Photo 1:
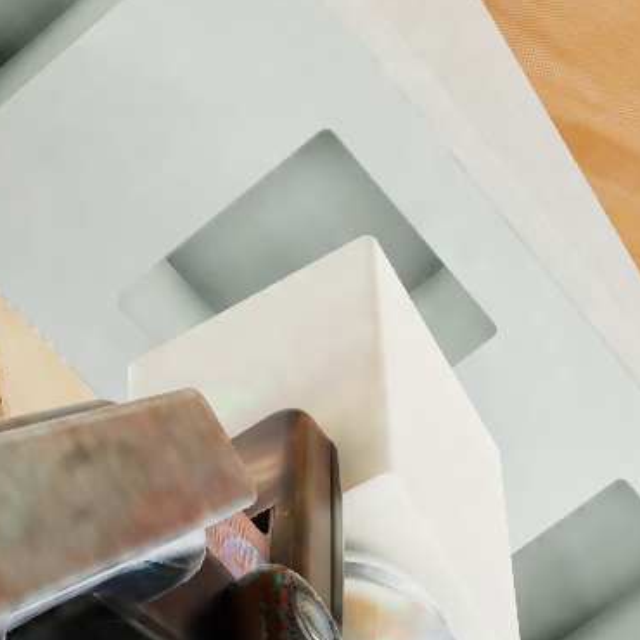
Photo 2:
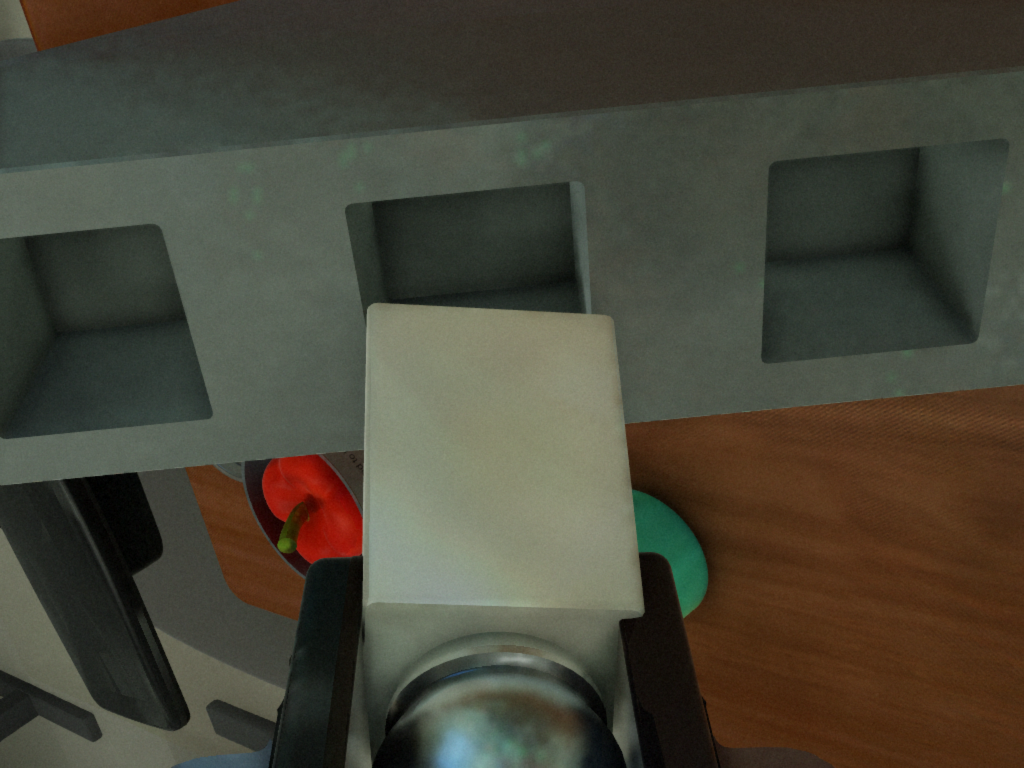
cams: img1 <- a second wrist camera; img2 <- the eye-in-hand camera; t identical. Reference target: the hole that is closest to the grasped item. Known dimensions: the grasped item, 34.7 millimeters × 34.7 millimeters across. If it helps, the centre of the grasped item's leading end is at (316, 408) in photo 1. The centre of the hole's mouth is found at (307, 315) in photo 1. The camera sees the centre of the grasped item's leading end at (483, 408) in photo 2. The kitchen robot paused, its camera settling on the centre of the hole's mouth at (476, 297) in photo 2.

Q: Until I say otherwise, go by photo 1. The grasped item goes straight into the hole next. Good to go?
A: No. Turn the grasped item 10 degrees counterclockwise, as seen from its back end. Then slide it straight in.
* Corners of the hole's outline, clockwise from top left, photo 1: (111, 300), (327, 124), (501, 331), (289, 490)
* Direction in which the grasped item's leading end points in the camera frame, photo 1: [-0.03, -0.44, 0.90]
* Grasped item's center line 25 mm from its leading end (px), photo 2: (487, 516)
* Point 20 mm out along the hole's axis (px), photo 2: (479, 359)
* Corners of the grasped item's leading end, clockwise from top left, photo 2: (367, 300), (614, 313), (585, 504), (363, 496)
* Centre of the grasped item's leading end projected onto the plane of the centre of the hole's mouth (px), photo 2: (477, 298)
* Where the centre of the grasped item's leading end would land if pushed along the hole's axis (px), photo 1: (307, 313)
